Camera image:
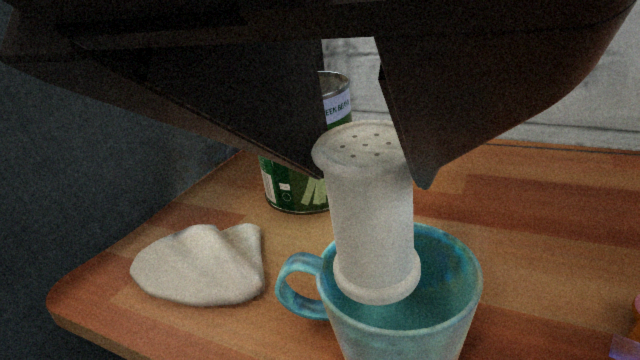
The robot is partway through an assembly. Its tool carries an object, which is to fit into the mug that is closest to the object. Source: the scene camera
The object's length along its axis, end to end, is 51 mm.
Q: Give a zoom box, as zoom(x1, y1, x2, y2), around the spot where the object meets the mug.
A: zoom(190, 20, 530, 360)
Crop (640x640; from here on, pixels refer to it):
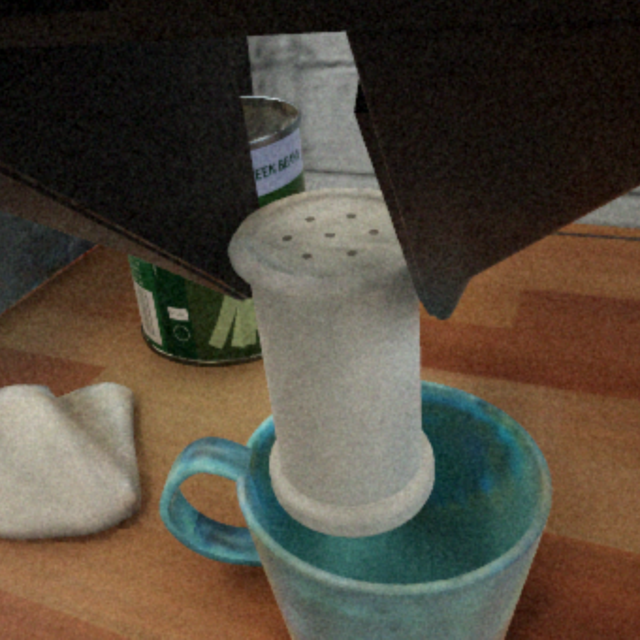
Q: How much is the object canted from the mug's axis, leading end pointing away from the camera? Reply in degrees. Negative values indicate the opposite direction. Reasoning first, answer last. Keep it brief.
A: If it were straight, the object would be seen about 48° from end-on
It's seen about 42° from end-on
Its top leans 48 - 42 = 6° nearer to the camera, so its leading end points further from the camera
=> 6
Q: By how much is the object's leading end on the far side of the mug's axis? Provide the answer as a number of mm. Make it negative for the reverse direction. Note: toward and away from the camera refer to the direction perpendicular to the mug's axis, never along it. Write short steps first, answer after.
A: Leading end at (351, 473), mug at (387, 464)
Gap along the axis ≈ 3.8 mm
Pushed straight in, it lands at (352, 488)
Its miss has a component of 23.9 px nearer to the camera
Scale that way ≈ 3.67 px/mm
Offset = 23.9 / 3.67 = 6.5 mm
=> -6.5
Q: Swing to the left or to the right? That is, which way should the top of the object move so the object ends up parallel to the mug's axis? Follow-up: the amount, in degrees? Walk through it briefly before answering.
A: Leading end at (351, 473)
50 mm back along its center line: (330, 237)
If it were straight, that would be at (335, 222)
The difference has a component of 5.6 px to the left
At about 6.77 px/mm, that's 5.6 / 6.77 = 0.8 mm
Its top leans asin(0.8 / 50) = 1° that way, so its leading end points to the right
=> 1° right
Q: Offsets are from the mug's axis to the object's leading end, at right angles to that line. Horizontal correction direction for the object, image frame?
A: right
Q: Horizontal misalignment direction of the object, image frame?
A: left
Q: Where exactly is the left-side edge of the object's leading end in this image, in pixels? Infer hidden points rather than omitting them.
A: (271, 475)
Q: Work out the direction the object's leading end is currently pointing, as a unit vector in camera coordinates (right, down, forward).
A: [0.14, 0.82, 0.55]
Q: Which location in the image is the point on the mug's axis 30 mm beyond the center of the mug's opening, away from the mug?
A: (383, 332)
